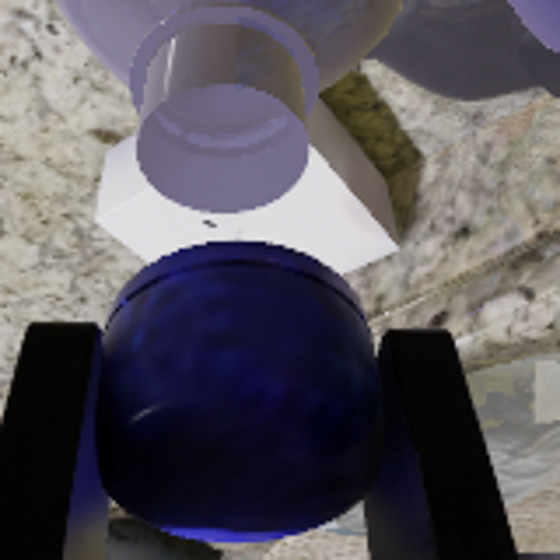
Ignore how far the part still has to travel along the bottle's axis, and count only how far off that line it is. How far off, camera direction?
2 mm too close to the camera.
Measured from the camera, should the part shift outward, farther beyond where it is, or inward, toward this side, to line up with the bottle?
Outward
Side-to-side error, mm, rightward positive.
2 mm
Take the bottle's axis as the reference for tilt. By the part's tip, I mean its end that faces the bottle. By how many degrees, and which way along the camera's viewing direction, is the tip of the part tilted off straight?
12° away from the camera
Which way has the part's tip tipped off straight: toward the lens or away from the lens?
Away from the lens, by 12°.
